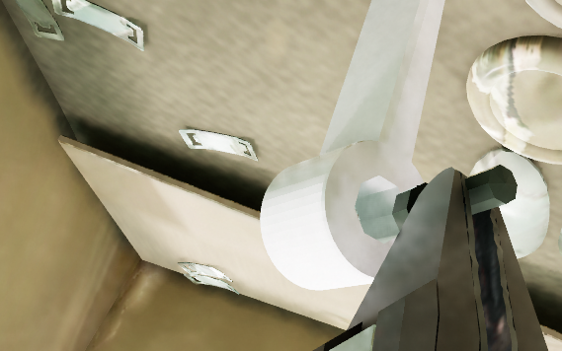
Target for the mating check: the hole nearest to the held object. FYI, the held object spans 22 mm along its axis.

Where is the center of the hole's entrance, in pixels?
[381, 209]
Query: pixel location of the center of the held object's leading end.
[414, 214]
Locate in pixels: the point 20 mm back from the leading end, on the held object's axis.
[496, 186]
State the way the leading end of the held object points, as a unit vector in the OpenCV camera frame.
[-0.60, 0.23, 0.77]
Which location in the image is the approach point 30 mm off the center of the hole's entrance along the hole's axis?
[516, 176]
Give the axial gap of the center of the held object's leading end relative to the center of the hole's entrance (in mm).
7.0 mm
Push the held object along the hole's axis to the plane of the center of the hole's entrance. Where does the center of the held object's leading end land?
[386, 220]
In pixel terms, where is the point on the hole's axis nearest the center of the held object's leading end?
[408, 202]
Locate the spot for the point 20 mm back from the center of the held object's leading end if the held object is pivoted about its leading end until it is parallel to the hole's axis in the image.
[506, 193]
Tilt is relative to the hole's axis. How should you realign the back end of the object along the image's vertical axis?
Tilt it down
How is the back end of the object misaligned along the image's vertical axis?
Tilted up
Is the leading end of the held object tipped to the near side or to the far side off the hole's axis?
far side
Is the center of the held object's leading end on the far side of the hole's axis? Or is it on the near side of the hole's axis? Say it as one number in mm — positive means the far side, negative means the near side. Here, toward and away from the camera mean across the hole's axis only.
+0.5
